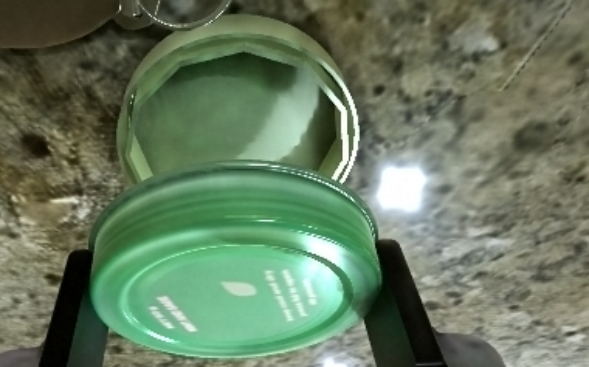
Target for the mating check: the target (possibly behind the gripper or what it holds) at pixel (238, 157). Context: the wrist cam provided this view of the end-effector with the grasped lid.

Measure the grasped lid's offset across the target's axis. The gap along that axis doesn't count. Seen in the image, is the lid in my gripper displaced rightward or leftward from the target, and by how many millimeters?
Leftward, 2.7 mm
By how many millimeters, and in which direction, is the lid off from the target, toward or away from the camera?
11.4 mm away from the camera
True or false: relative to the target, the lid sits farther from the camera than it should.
True
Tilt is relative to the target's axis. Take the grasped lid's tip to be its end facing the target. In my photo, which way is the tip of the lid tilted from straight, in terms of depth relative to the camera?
Toward the camera
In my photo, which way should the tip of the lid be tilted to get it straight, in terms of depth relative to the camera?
Away from the camera
